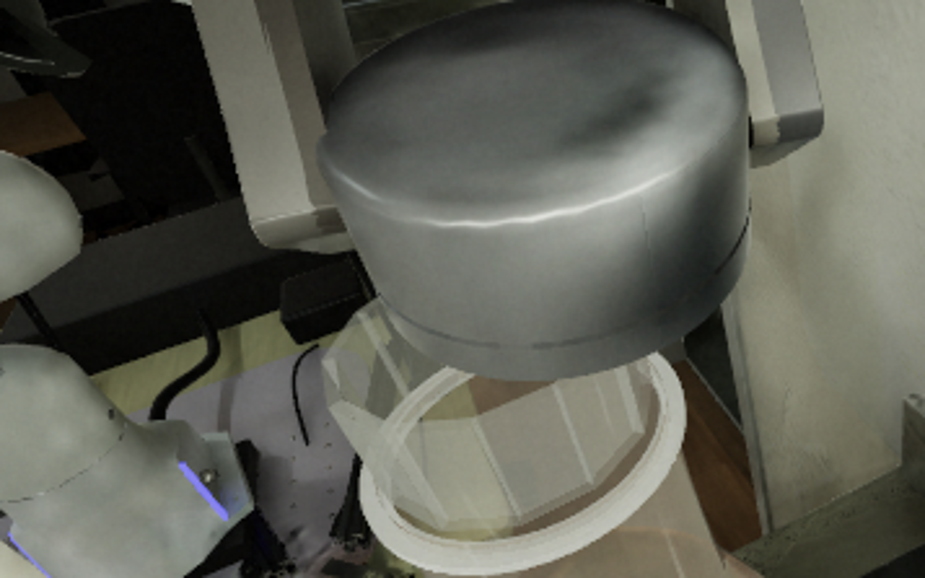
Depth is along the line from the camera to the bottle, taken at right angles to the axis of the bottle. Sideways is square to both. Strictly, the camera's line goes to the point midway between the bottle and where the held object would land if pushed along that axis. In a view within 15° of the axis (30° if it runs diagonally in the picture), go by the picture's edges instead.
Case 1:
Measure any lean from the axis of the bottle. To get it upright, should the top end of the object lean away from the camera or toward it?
away
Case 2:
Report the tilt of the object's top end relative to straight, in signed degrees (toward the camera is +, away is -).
+10.8°
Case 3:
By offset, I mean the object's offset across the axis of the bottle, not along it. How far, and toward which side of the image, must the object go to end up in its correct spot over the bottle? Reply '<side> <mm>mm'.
left 12.0mm
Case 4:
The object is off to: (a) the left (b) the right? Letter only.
b
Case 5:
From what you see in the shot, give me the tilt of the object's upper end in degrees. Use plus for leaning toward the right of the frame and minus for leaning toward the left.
3.4°
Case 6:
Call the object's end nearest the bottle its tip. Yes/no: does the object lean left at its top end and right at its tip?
no
